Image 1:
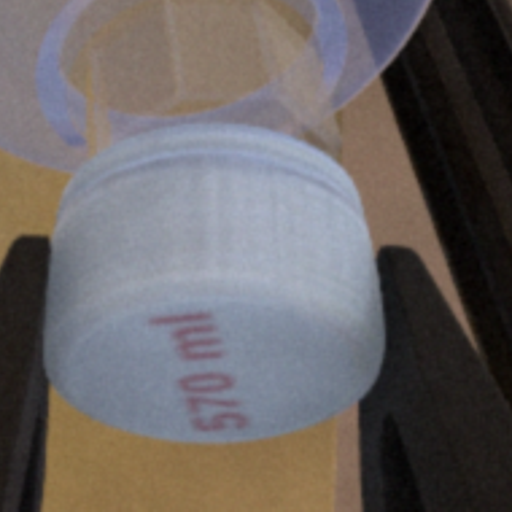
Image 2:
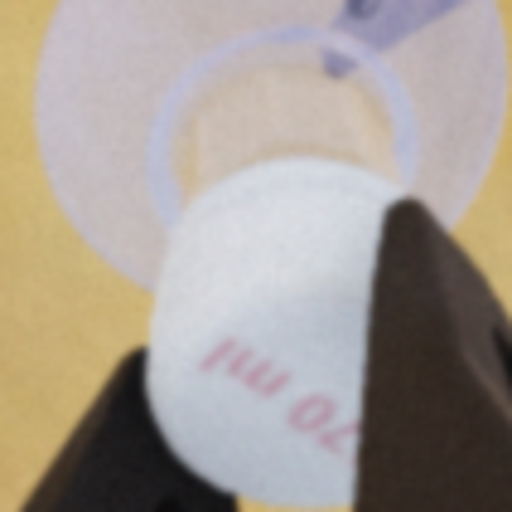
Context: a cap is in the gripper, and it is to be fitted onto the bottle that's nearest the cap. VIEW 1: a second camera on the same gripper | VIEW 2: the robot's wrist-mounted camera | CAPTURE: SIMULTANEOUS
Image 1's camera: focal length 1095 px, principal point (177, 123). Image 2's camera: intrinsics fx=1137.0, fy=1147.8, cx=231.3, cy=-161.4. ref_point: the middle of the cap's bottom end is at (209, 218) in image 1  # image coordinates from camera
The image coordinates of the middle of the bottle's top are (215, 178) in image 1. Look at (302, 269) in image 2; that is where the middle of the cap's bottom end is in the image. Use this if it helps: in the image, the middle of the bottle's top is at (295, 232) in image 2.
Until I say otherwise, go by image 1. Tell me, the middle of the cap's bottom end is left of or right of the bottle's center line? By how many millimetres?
Left, 1.4 mm

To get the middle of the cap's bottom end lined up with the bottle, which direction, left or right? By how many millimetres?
Right, 1.4 mm

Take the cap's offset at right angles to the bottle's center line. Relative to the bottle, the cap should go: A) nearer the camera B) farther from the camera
A

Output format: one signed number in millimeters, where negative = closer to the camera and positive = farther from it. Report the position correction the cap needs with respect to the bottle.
-2.0

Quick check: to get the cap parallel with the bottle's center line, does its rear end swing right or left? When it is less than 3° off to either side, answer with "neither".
Right

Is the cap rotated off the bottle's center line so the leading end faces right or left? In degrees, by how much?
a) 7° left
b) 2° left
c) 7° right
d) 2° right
c

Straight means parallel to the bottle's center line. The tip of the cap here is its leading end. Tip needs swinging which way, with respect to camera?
Away from the camera.
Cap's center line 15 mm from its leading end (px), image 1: (211, 343)
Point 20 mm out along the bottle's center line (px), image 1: (245, 337)
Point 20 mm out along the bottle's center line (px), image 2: (312, 351)
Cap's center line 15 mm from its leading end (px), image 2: (307, 374)
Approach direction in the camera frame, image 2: [-0.03, -0.27, 0.96]
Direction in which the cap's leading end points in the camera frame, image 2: [0.03, -0.38, 0.92]
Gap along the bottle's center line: 3.6 mm
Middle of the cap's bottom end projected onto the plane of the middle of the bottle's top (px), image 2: (300, 249)
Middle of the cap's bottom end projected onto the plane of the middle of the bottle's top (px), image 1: (204, 192)

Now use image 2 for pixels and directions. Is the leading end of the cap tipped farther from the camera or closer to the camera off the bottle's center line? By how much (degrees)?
Closer, 6°

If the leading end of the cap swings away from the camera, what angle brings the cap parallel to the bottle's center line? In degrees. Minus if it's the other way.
6

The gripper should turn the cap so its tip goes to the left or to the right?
So the tip goes to the left.

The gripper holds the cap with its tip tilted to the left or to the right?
The tip is tilted to the right.
